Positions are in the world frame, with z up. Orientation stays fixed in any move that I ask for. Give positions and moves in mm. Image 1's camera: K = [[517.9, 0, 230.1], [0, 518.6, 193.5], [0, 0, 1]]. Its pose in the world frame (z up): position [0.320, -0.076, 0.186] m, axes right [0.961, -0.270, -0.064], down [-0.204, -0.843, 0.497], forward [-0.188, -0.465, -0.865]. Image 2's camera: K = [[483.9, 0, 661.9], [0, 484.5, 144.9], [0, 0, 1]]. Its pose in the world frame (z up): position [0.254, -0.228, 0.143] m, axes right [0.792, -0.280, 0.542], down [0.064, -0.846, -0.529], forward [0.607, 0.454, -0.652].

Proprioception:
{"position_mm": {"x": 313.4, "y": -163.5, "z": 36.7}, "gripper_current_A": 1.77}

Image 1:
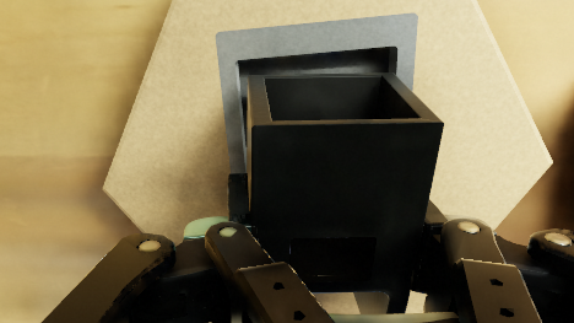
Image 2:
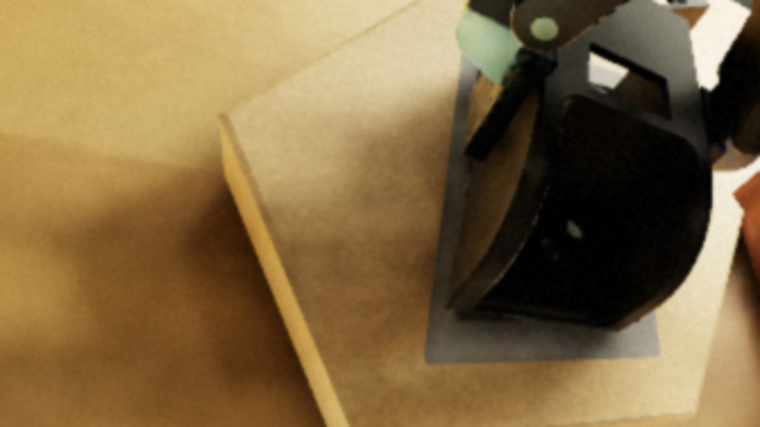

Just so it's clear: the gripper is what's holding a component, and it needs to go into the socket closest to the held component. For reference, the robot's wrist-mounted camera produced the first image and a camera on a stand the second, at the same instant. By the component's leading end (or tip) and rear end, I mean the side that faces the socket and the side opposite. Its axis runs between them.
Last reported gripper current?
1.77 A
